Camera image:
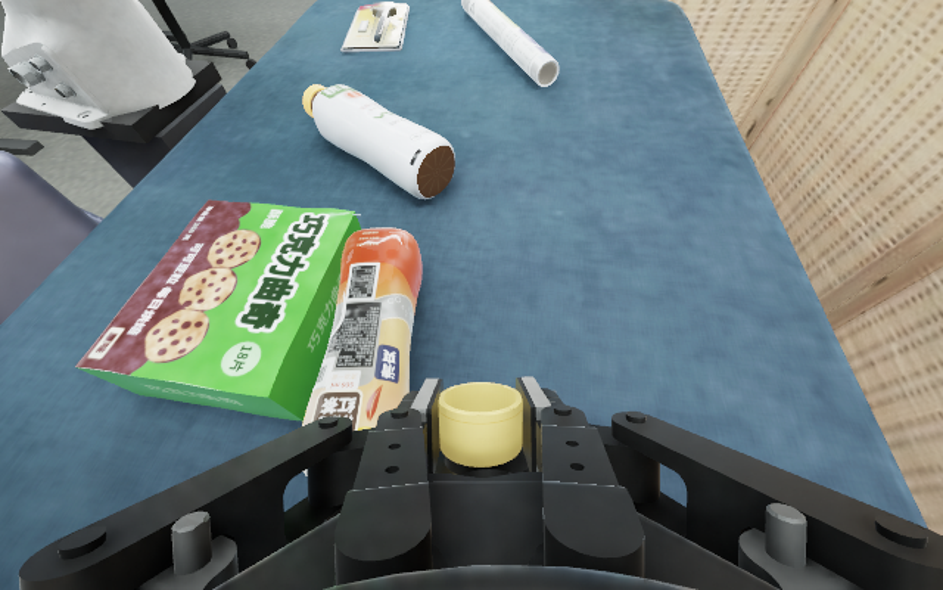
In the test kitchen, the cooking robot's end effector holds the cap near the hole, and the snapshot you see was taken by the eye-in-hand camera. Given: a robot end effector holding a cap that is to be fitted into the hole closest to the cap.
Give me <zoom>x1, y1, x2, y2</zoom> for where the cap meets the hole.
<zoom>400, 340, 600, 540</zoom>
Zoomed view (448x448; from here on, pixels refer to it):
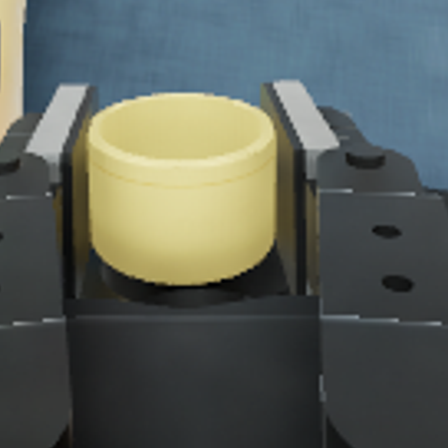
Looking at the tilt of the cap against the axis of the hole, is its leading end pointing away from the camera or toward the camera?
Away
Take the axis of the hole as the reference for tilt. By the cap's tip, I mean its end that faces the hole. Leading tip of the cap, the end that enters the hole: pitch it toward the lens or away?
Toward the lens
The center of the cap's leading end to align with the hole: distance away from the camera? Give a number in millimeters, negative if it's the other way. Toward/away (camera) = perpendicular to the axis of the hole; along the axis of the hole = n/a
-1.6
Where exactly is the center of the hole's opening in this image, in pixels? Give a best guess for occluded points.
(197, 265)
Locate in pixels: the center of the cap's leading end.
(182, 235)
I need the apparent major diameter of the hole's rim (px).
193 px
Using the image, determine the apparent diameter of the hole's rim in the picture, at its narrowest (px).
86 px
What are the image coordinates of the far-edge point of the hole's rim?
(195, 226)
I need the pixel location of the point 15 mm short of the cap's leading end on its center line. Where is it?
(181, 147)
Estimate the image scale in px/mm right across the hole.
6.1
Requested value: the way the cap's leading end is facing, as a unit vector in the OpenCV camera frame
[0.02, 0.99, 0.10]
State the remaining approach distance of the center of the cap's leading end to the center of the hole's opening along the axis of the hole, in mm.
4.1 mm
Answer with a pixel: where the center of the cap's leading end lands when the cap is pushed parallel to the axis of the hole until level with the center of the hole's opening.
(183, 261)
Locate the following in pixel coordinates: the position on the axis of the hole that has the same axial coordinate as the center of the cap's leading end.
(196, 239)
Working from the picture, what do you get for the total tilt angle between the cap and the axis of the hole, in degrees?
6°
